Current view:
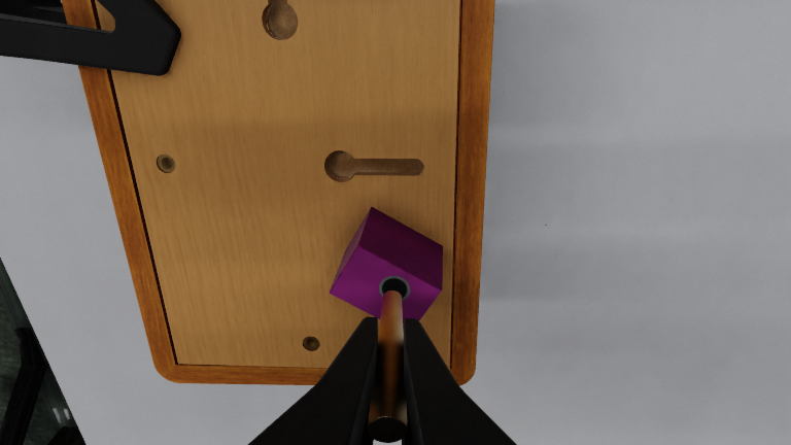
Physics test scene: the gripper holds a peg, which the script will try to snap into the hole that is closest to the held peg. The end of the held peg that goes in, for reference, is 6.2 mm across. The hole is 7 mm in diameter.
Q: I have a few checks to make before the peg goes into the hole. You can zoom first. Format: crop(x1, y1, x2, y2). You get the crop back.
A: crop(330, 230, 480, 380)
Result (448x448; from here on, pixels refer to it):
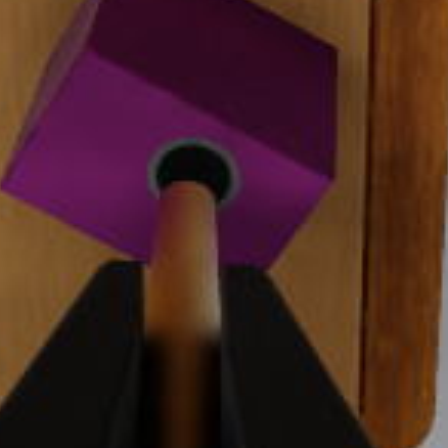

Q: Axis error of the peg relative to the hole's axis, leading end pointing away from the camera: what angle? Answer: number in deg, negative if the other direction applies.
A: -4

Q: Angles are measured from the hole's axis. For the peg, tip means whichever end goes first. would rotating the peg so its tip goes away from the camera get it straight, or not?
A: yes

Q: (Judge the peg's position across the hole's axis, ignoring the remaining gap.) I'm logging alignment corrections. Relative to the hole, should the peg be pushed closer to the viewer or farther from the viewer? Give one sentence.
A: It should be pushed farther from the viewer.

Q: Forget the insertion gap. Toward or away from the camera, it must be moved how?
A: Away from the camera

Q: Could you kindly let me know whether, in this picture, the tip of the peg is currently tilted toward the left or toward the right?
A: The tip is tilted toward the left.

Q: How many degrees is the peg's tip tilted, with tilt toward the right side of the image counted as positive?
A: -5°

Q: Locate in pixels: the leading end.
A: (186, 203)

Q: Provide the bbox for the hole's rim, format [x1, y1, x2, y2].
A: [156, 144, 231, 209]

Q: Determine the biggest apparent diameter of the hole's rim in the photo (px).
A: 76

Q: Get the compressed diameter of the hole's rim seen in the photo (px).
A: 64

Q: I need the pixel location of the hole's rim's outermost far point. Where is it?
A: (188, 208)

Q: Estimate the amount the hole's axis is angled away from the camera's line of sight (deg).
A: 33

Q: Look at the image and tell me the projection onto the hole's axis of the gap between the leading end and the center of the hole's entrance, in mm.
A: 5.5

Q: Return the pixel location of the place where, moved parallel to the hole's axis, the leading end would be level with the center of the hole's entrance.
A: (192, 170)

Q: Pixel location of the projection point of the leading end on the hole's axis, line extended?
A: (187, 210)

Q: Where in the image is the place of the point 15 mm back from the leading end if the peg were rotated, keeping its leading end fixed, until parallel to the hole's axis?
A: (168, 308)
